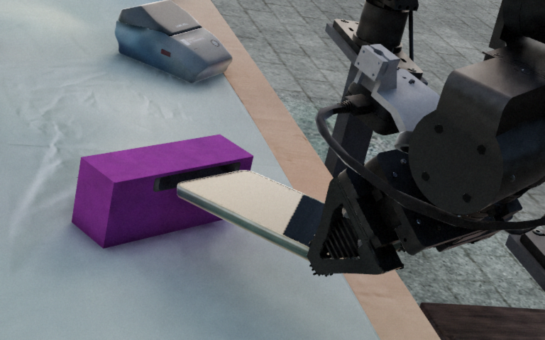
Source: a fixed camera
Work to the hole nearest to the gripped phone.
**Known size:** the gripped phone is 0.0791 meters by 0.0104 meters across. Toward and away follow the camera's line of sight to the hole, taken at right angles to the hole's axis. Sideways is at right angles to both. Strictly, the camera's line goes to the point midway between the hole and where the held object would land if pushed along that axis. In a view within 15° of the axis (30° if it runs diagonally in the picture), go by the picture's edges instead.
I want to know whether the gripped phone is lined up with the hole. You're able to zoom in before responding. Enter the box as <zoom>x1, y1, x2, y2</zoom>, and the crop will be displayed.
<zoom>130, 80, 380, 330</zoom>
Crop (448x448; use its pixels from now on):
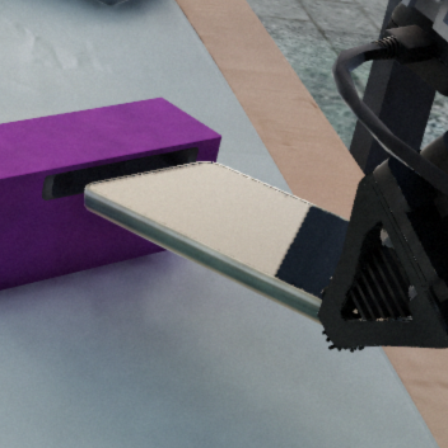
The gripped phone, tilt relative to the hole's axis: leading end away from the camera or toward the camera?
Away
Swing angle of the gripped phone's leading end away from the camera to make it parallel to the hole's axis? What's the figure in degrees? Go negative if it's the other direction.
-5
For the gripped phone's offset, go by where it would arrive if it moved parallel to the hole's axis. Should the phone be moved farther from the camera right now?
No
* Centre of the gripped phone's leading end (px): (144, 181)
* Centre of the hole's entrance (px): (122, 173)
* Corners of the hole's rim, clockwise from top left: (54, 175), (190, 149), (186, 170), (50, 198)
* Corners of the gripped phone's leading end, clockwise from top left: (83, 182), (203, 159), (201, 179), (82, 204)
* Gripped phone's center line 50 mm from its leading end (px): (220, 216)
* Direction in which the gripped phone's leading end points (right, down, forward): [-0.69, -0.29, 0.66]
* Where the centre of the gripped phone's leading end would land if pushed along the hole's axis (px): (130, 171)
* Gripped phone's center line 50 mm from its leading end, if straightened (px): (218, 232)
